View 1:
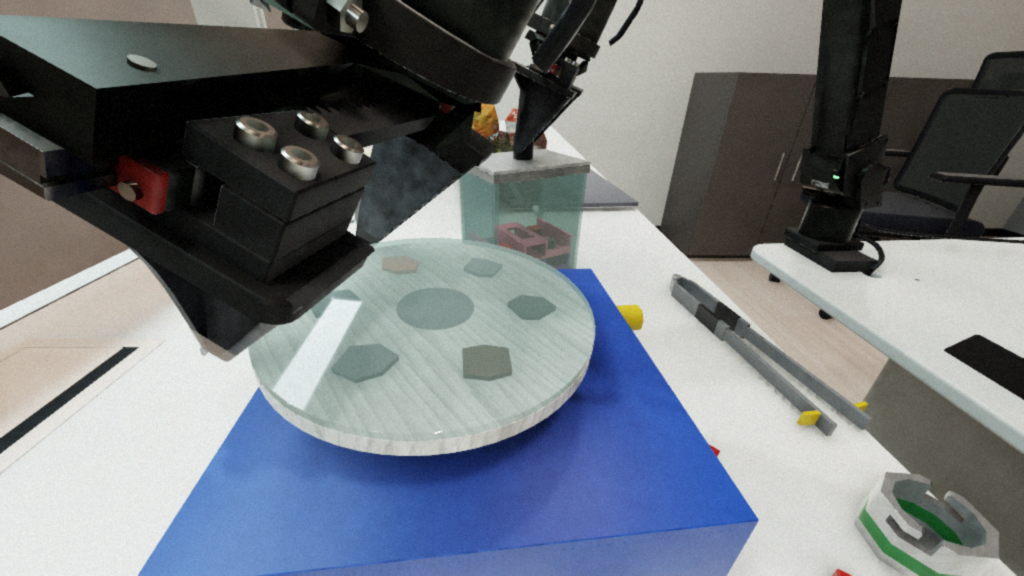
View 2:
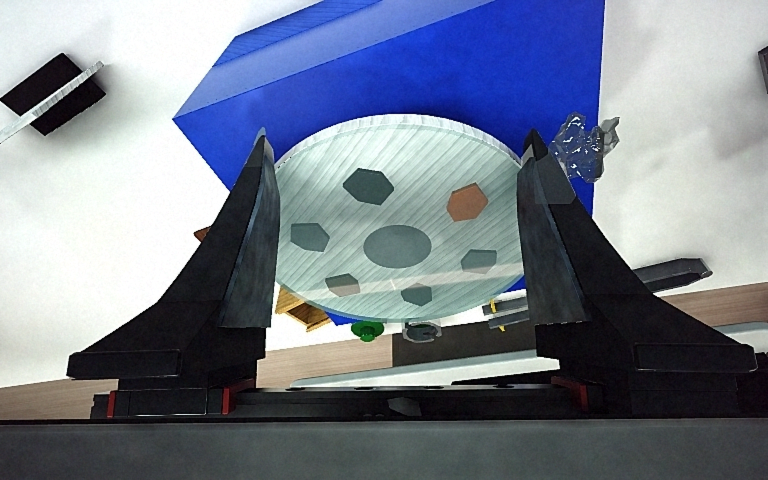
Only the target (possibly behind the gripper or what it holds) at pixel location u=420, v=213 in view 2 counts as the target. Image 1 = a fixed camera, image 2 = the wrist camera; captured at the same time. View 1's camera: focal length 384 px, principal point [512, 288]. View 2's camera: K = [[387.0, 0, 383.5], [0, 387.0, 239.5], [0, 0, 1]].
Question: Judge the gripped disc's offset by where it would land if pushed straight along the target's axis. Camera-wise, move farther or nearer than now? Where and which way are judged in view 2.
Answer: Farther
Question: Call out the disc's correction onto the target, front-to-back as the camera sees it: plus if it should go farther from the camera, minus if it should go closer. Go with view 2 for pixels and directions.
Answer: +9.4 mm
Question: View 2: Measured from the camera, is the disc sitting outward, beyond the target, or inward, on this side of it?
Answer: Inward
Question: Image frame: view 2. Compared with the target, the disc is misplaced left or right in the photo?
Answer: Left
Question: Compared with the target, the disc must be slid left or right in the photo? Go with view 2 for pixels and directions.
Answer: Right
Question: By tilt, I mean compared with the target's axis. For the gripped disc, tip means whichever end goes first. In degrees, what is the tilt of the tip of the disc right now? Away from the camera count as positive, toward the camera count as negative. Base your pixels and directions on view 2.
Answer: -3°
